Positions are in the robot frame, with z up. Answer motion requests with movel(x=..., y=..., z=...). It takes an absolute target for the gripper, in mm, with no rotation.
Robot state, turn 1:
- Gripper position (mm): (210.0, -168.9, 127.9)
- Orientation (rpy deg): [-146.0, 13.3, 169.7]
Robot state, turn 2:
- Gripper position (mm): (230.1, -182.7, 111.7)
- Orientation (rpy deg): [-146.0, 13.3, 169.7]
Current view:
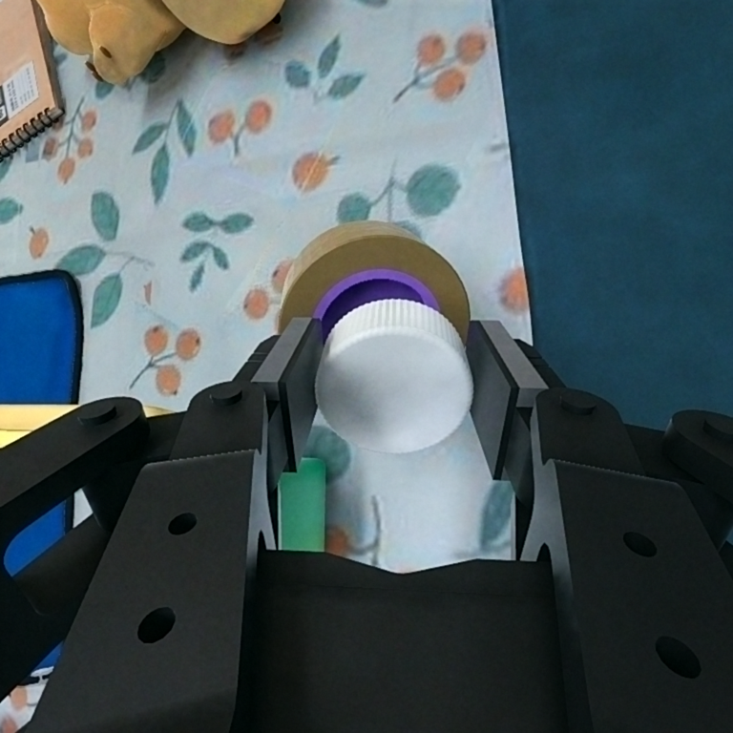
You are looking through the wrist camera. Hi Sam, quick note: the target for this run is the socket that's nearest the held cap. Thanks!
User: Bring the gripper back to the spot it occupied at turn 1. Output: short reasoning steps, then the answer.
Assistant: Now at (230.1, -182.7, 111.7)
Move by (-20.1, 13.8, 16.2)
x: 230.1 - 20.1 = 210.0
y: -182.7 + 13.8 = -168.9
z: 111.7 + 16.2 = 127.9
Final answer: movel(x=210.0, y=-168.9, z=127.9)
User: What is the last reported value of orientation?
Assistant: [-146.0, 13.3, 169.7]
